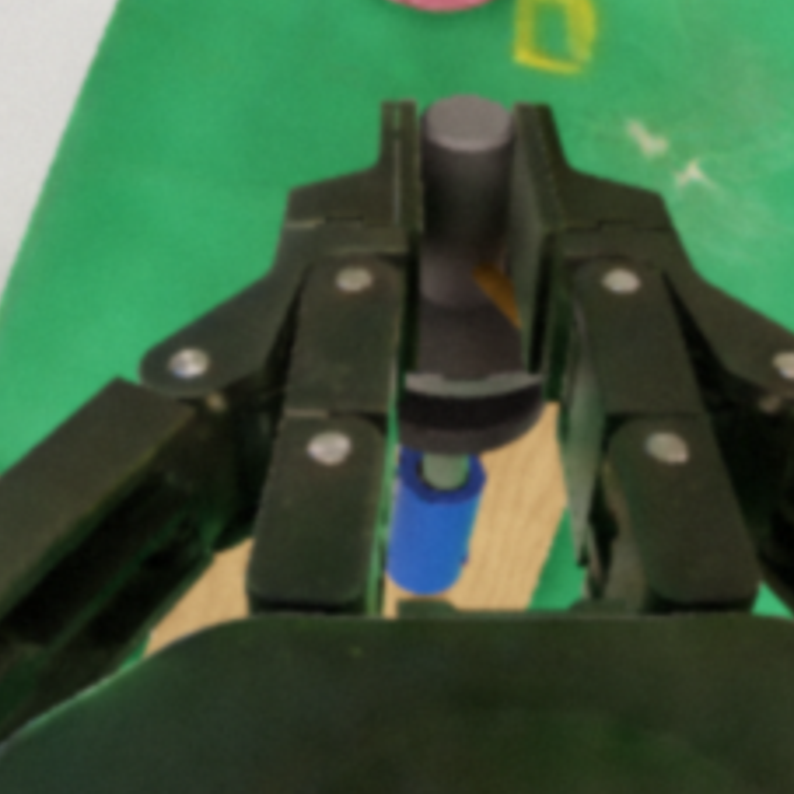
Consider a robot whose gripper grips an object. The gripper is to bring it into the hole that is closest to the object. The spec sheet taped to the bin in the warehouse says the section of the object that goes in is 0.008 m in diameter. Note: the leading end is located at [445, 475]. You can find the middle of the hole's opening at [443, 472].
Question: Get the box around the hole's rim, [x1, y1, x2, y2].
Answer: [420, 455, 465, 489]
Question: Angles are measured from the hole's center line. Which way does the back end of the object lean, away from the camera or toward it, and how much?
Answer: Toward the camera, 2 degrees.
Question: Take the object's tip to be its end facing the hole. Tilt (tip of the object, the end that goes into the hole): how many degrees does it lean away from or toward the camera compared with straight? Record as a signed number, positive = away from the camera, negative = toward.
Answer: 2°
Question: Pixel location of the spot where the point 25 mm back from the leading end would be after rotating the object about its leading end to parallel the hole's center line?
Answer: [465, 382]
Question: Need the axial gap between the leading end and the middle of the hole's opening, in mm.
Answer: 5.1
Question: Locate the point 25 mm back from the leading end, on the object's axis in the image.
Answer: [451, 383]
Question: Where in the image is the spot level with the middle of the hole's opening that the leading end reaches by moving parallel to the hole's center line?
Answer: [441, 492]
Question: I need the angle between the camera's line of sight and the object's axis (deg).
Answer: 39
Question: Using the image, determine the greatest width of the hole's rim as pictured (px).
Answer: 45
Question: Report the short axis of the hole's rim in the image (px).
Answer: 34
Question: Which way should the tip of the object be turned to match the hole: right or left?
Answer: Left
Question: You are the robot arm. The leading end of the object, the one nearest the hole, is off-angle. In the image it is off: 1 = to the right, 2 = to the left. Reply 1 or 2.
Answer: 1
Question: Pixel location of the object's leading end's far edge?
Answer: [448, 459]
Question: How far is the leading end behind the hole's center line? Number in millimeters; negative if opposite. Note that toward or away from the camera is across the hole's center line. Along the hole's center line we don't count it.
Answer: -5.0
